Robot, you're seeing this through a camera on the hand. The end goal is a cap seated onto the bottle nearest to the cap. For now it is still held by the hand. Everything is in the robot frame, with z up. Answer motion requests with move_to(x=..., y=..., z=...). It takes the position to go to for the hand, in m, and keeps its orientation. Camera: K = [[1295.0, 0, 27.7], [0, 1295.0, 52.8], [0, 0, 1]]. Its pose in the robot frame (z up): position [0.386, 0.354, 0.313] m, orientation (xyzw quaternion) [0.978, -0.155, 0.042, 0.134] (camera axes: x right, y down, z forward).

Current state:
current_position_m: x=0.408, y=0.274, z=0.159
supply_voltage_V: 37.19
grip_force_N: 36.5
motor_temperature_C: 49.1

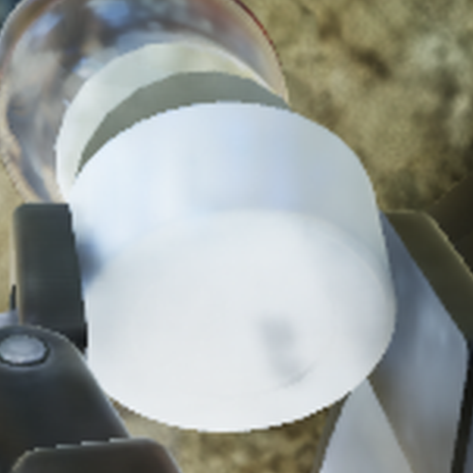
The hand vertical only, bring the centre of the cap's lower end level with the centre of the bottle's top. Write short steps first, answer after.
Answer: Now at x=0.408, y=0.274, z=0.159
Move by x=0.000, y=0.000, z=-0.011
x: 0.408 + 0.000 = 0.408
y: 0.274 + 0.000 = 0.274
z: 0.159 - 0.011 = 0.148
Answer: move_to(x=0.408, y=0.274, z=0.148)
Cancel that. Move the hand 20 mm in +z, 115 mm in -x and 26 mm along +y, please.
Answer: move_to(x=0.293, y=0.300, z=0.179)
